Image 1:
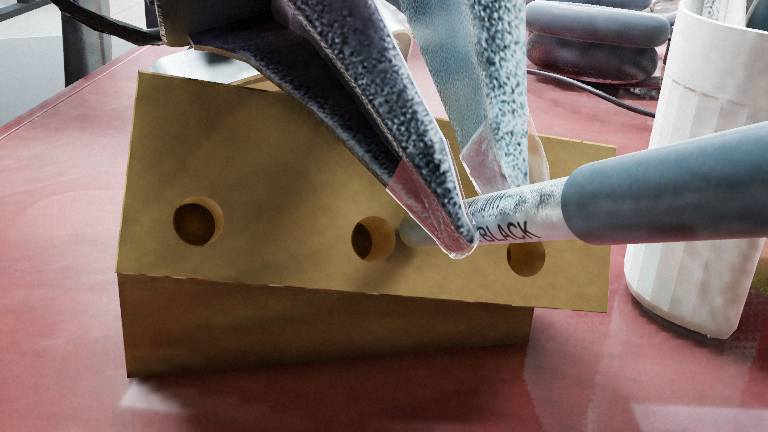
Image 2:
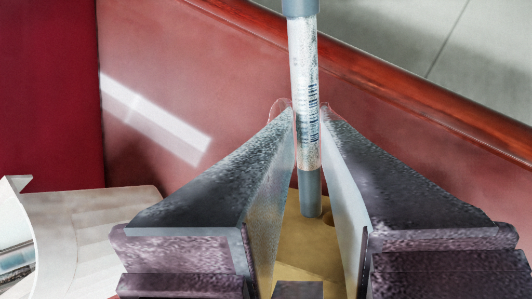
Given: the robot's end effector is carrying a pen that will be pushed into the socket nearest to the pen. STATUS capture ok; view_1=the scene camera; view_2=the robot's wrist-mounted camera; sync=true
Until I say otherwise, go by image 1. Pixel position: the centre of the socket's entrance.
(373, 239)

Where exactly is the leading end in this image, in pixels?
(415, 229)

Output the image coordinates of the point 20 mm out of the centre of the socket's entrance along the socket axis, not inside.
(401, 235)

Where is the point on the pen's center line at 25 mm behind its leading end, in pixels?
(455, 224)

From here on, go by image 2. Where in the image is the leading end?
(311, 212)

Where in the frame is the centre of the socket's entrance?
(336, 218)

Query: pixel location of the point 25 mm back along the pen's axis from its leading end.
(308, 158)

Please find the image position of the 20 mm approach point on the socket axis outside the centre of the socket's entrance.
(334, 175)

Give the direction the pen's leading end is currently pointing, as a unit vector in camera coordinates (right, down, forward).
[0.09, 0.88, 0.47]

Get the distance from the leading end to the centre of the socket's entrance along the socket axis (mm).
2.2

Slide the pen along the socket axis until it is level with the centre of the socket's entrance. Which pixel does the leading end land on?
(311, 216)

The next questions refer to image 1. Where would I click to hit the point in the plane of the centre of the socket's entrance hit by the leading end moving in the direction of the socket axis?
(412, 230)

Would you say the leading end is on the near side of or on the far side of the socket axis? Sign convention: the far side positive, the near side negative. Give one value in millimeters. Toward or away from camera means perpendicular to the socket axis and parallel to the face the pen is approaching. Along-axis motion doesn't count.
10.0

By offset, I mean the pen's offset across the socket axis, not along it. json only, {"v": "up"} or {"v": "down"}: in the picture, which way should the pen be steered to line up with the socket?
{"v": "down"}

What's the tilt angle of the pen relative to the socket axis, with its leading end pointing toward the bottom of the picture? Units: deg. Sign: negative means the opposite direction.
0

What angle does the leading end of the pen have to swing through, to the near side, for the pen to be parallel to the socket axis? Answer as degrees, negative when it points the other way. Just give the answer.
1

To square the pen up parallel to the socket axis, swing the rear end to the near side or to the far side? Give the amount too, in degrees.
1° to the far side

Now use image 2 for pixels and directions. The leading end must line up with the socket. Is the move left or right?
right

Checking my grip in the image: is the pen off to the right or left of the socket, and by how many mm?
Left, 9.9 mm
